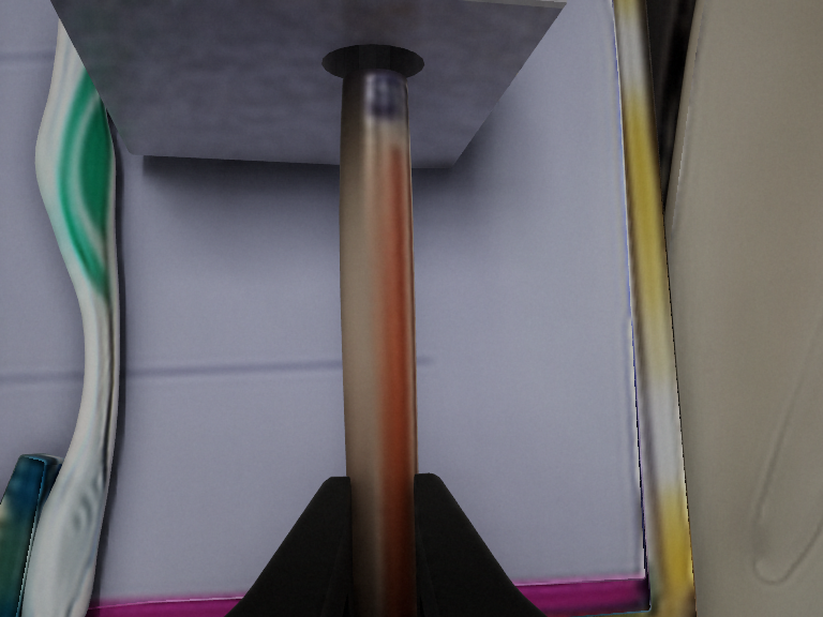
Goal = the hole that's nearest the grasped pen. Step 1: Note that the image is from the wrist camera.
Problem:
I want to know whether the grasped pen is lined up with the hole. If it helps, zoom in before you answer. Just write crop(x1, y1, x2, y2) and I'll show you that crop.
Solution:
crop(140, 0, 530, 390)
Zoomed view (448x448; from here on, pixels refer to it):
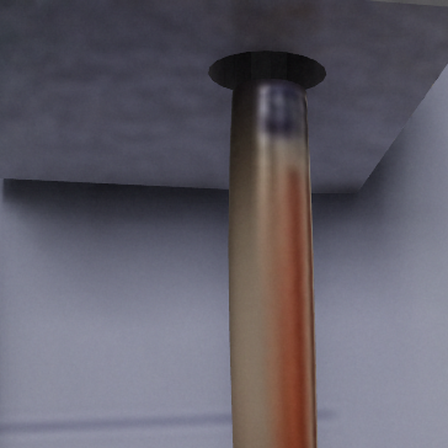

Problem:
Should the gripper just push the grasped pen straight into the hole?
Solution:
No. Move the grasped pen 1.9 mm further from the camera. Then guide it straight in.
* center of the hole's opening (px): [267, 73]
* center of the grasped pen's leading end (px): [269, 92]
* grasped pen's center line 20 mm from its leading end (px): [272, 247]
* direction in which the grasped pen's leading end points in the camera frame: [-0.02, -0.99, 0.15]
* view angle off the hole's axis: 67°
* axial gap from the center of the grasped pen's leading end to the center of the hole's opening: 3.2 mm
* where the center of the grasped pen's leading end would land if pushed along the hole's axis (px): [269, 67]
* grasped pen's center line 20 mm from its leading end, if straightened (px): [268, 248]
